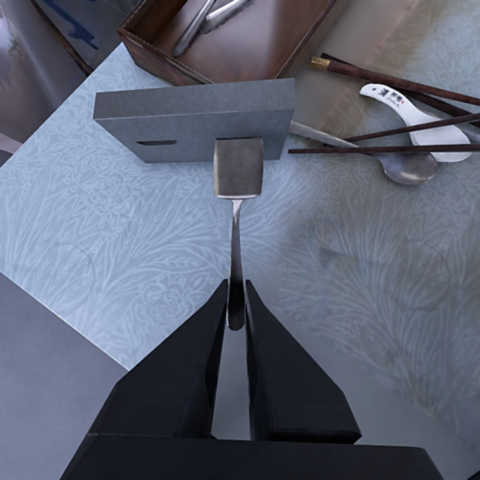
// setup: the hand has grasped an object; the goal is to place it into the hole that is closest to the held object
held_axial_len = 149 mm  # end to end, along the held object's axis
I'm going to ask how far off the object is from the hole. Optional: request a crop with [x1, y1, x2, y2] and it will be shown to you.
[90, 50, 370, 330]
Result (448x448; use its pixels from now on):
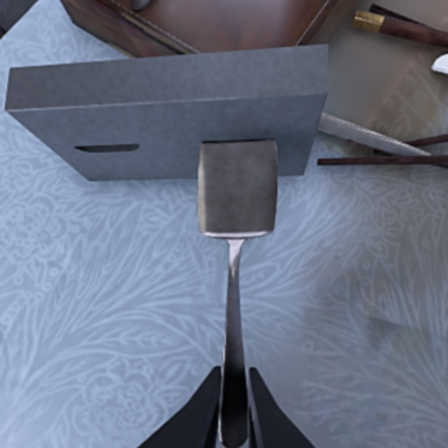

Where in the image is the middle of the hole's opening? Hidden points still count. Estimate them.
[238, 143]

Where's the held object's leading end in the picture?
[237, 142]

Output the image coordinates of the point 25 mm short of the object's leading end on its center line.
[237, 189]

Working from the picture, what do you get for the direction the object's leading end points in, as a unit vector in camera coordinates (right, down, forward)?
[0.01, -0.99, 0.10]

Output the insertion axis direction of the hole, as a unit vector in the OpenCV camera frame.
[0.03, -1.00, 0.09]

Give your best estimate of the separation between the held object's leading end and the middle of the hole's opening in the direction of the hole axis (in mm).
13.0

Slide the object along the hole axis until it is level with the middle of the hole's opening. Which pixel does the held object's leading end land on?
[238, 118]

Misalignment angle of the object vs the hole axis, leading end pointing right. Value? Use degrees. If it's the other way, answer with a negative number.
-1

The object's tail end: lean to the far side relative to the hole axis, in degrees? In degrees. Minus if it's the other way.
-1

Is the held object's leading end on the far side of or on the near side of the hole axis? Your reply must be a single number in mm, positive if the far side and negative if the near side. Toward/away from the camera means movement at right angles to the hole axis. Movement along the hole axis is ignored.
-16.3

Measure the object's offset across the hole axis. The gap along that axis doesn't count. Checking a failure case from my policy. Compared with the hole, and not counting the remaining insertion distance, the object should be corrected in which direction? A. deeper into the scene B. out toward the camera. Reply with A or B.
A

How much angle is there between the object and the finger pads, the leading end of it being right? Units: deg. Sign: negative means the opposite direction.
-1
